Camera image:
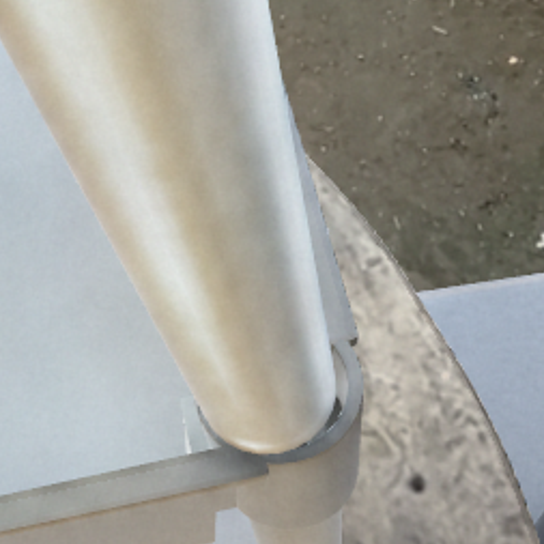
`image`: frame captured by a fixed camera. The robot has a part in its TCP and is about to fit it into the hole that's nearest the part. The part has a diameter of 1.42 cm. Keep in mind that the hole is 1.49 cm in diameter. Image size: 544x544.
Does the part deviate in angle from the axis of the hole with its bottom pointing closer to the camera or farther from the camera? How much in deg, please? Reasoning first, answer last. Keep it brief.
If it were straight, the part would be seen about 20° from end-on
It's seen about 20° from end-on
Its top leans 20 - 20 = 0°
So: 0°
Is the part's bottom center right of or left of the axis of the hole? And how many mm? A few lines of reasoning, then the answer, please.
Bottom at (267, 391), hole at (276, 384)
Gap along the axis ≈ 3.2 mm
Pushed straight in, it lands at (268, 401)
Its miss has a component of 10.0 px left
Scale that way ≈ 9.34 px/mm
Offset = 10.0 / 9.34 = 1.1 mm
So: 1.1 mm left
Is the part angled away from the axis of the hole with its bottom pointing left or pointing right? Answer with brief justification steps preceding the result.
Bottom at (267, 391)
50 mm back along its center line: (180, 146)
If it were straight, that would be at (224, 135)
The difference has a component of 45.3 px left
At about 15.39 px/mm, that's 45.3 / 15.39 = 2.9 mm
Its top leans asin(2.9 / 50) = 3° that way, so its bottom points right
So: Right
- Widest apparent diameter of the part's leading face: 137 px
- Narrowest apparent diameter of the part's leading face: 125 px
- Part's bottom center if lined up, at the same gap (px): (275, 374)
